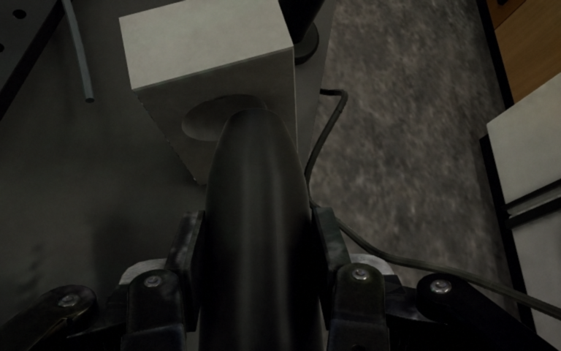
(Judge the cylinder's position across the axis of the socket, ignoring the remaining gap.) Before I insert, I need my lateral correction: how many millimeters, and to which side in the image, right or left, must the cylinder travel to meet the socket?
11 mm, left
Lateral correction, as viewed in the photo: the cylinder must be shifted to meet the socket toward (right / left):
Left
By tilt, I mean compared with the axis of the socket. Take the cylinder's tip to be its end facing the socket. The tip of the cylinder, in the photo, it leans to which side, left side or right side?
right
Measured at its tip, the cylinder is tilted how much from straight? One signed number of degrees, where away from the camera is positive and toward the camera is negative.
+11°
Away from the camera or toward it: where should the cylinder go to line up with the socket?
Away from it
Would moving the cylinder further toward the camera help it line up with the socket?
No
